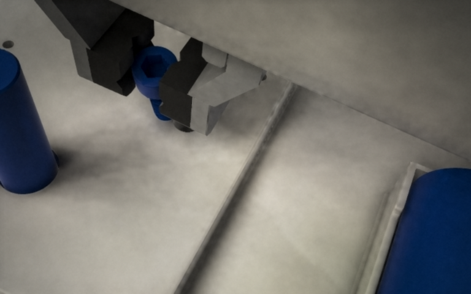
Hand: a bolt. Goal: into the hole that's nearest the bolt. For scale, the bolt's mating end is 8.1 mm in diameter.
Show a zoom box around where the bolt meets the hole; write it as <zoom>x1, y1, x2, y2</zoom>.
<zoom>110, 0, 280, 170</zoom>
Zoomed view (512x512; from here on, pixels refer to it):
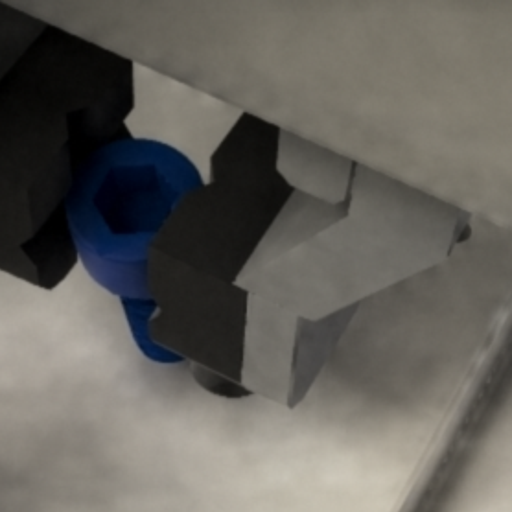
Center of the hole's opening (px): (233, 362)
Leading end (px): (170, 328)
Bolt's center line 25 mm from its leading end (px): (139, 215)
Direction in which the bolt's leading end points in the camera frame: [-0.01, 0.34, 0.94]
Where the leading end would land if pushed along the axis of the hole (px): (171, 339)

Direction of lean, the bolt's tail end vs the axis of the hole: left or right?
Left

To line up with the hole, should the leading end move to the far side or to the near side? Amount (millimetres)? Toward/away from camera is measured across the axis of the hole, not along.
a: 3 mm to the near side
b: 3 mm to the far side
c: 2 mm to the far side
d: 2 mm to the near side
a

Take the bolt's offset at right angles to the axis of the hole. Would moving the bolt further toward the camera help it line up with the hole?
Yes

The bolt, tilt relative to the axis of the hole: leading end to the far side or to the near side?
Far side

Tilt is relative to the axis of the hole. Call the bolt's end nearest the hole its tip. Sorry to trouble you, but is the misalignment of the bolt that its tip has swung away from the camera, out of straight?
Yes
